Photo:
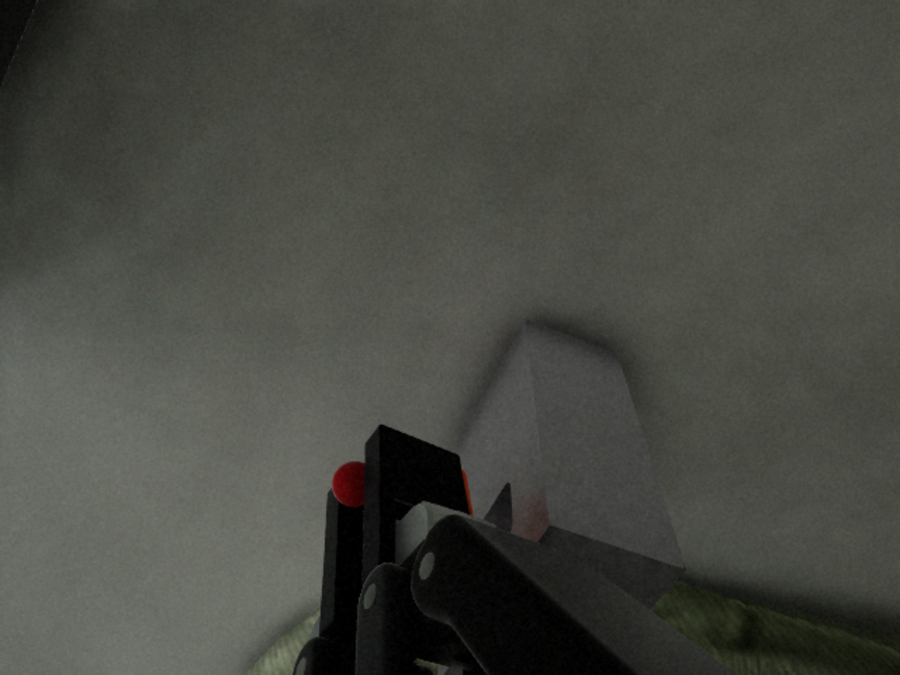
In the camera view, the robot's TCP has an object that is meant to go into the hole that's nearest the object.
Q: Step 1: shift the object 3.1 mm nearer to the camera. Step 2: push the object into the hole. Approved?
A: Not yet. That move goes the wrong way. Tilt the object's back end 14 degrees further from the camera, pivoting on its leading end. Shift the object 3.1 mm further from the camera. Then guide it straight in.
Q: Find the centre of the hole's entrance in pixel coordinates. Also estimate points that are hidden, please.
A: (494, 529)
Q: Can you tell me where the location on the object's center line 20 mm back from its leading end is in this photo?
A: (378, 491)
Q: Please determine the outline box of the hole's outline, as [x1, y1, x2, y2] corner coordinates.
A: [477, 477, 513, 583]
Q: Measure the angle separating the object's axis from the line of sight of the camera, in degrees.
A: 61 degrees
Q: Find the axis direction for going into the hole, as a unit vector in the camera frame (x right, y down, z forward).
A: [0.92, 0.34, 0.18]
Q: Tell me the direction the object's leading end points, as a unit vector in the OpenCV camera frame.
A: [0.84, 0.38, 0.39]
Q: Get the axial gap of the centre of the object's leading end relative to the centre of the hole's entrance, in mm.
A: 11.7 mm
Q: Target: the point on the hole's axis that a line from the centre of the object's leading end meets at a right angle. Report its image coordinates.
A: (449, 515)
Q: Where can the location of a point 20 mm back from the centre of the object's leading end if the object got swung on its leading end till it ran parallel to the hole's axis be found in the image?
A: (372, 490)
